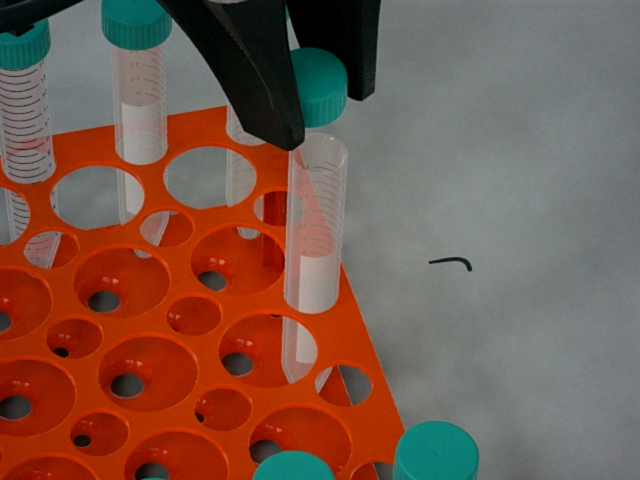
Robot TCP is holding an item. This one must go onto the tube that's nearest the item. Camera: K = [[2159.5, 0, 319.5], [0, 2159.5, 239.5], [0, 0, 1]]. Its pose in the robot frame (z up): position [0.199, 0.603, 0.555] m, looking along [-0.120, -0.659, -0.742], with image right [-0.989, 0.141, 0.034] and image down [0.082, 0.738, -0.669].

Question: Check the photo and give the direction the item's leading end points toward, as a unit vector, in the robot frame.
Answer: [-0.01, -0.02, -1.00]
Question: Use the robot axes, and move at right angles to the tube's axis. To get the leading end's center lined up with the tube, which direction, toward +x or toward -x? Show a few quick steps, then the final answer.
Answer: Move to the right ≈ 3.7 mm, along [-0.99, 0.17, 0.00]
Move away from the viewer ≈ 0.2 mm, along [-0.17, -0.99, 0.00]
x: 3.7 × -0.99 + 0.2 × -0.17 = -3.7 mm
Answer: -x
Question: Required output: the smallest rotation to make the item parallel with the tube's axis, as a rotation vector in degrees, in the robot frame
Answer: [1, 0, 0]
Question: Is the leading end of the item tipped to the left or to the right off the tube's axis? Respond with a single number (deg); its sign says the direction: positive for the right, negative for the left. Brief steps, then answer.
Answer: Leading end at [307, 100]
10 mm back along its center line: [308, 74]
If it were straight, that would be at [308, 74]
The difference has a component of 0.2 px to the left
At about 3.68 px/mm, that's 0.2 / 3.68 = 0.1 mm
Its top leans asin(0.1 / 10) = 1° that way, so its leading end points to the right
Answer: 1
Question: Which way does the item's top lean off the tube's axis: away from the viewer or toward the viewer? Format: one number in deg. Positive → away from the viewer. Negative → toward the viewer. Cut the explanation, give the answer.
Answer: -1
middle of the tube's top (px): [318, 153]
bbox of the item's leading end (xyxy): [269, 73, 346, 128]
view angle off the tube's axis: 44°
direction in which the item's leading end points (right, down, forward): [-0.03, 0.66, 0.76]
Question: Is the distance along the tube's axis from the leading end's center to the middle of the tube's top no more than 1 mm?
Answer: no
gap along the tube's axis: 21.0 mm
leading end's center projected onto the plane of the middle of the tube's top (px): [305, 153]
